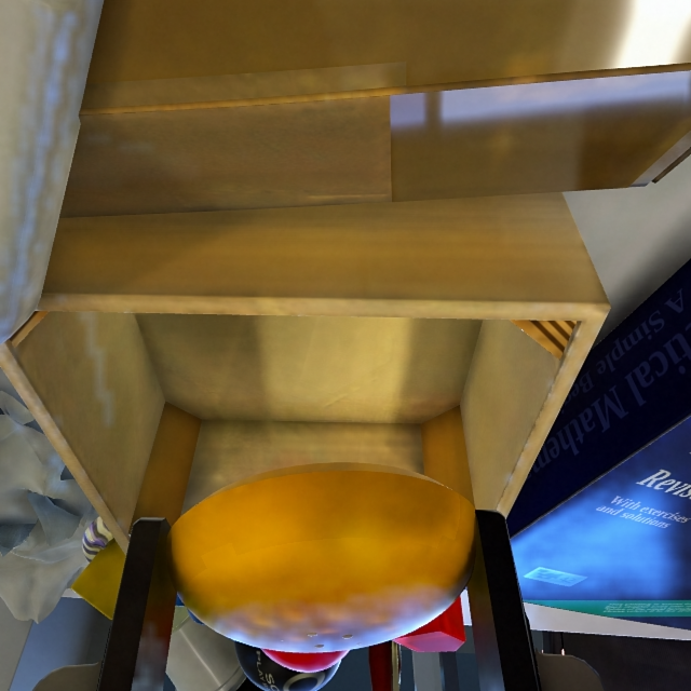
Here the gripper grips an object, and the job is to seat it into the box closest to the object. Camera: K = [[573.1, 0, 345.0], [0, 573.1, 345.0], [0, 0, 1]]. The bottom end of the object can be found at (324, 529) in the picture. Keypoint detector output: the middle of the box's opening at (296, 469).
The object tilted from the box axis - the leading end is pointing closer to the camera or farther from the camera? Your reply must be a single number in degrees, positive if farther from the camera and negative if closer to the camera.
-1

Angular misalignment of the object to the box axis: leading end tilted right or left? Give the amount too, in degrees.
5° left

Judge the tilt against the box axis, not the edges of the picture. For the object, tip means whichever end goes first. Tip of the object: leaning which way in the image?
Left

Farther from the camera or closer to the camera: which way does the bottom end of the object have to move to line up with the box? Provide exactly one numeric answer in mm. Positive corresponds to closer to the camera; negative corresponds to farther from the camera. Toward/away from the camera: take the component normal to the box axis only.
-16

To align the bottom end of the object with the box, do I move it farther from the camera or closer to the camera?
farther

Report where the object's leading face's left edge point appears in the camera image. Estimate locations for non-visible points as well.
(180, 535)

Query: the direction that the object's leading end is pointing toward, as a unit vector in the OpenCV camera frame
[-0.08, -0.76, 0.65]

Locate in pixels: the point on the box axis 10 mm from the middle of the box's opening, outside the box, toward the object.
(294, 502)

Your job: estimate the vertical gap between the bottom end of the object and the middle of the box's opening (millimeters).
24

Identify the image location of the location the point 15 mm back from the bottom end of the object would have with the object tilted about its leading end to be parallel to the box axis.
(322, 595)

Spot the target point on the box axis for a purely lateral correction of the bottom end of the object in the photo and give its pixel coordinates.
(289, 554)

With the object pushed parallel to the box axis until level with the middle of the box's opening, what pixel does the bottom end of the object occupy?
(328, 441)
